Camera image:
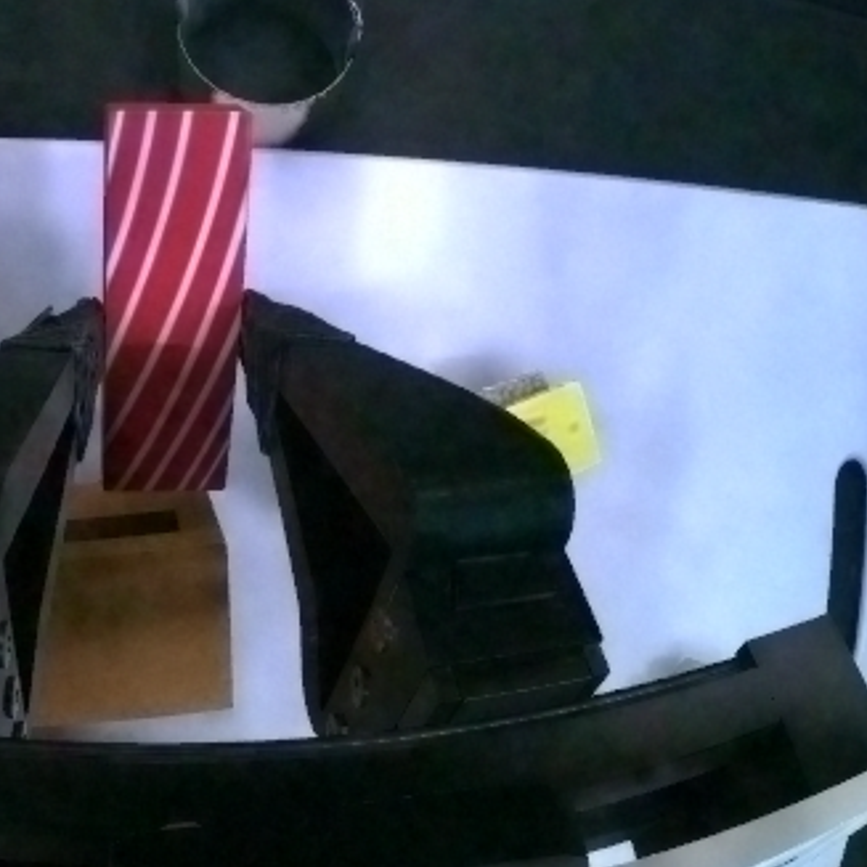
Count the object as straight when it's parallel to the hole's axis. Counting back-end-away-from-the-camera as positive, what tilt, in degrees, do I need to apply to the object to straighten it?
13 degrees

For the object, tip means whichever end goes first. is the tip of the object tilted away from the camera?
yes

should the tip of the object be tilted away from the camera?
no

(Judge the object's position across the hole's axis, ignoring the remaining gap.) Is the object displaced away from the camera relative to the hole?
No

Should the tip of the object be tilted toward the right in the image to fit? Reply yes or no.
yes

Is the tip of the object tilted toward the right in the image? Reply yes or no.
no

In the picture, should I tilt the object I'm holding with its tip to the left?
No

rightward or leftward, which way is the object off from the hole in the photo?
rightward

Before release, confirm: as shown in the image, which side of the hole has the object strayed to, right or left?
Right

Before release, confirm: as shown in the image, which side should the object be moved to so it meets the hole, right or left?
Left

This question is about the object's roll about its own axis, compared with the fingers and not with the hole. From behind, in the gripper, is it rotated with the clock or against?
against

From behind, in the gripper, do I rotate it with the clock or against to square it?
with

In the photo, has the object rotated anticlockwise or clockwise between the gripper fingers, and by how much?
It has rotated 5° anticlockwise between the fingers.
